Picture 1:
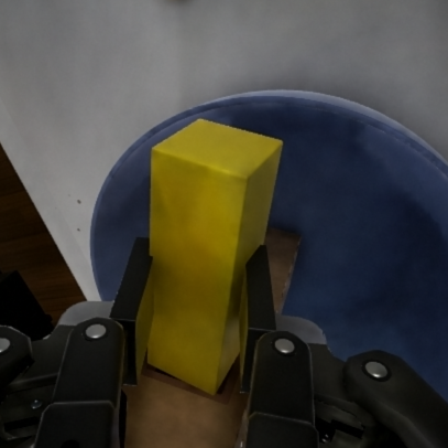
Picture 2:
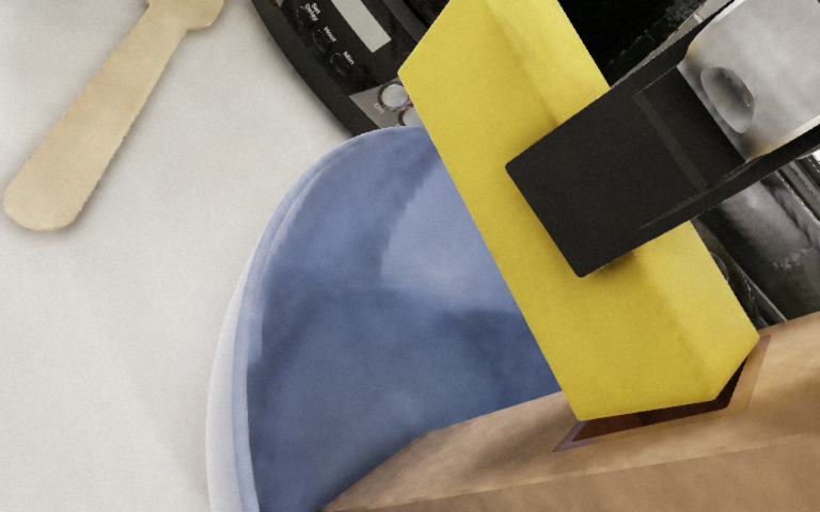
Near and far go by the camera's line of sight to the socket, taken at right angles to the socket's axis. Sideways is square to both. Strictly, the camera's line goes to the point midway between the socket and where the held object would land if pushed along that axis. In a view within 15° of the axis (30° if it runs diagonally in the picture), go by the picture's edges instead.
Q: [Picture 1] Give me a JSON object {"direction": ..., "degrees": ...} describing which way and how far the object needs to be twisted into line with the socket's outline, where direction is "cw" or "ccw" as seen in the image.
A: {"direction": "ccw", "degrees": 7}
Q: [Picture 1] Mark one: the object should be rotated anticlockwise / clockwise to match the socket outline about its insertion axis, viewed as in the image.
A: anticlockwise
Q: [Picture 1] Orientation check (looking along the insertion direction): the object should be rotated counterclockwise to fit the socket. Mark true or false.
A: True
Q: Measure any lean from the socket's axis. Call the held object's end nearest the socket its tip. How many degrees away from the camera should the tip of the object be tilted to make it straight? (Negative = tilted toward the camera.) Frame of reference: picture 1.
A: -2°
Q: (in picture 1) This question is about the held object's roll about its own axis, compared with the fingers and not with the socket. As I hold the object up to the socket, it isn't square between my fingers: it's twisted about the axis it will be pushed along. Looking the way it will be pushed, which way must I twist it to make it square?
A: Counterclockwise
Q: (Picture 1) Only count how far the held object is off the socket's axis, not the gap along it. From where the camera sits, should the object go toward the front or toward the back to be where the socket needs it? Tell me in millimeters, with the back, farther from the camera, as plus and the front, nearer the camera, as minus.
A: +1.9 mm
